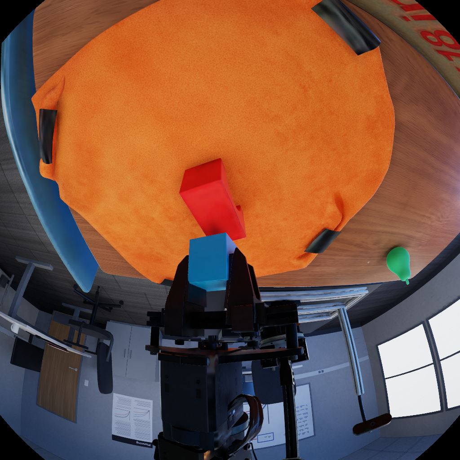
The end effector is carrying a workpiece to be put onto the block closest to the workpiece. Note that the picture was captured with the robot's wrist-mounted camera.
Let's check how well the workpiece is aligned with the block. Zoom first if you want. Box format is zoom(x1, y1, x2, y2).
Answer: zoom(130, 120, 300, 290)
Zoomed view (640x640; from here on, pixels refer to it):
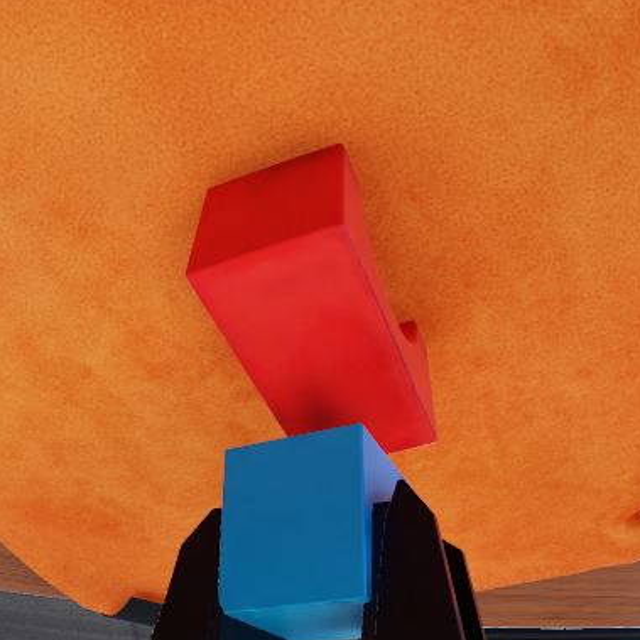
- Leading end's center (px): (321, 468)
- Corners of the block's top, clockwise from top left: (182, 275), (343, 222), (439, 444), (310, 475)
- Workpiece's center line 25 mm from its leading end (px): (323, 600)
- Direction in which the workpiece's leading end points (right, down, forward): [-0.03, -0.89, 0.46]
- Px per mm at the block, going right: 5.3
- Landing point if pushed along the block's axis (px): (322, 408)
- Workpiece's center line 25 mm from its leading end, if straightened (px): (320, 586)
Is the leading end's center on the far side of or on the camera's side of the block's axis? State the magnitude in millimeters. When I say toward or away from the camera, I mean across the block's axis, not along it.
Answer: Far side, 11.1 mm
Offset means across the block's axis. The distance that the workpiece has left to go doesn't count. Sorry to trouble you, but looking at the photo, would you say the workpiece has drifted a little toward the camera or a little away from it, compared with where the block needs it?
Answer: away
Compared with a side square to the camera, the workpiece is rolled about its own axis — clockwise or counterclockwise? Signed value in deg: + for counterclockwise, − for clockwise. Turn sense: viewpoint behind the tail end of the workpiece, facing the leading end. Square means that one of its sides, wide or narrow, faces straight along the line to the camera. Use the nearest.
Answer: 22
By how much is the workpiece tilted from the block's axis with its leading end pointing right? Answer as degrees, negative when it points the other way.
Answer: -1
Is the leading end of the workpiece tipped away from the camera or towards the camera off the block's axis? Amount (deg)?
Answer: Towards, 15 deg
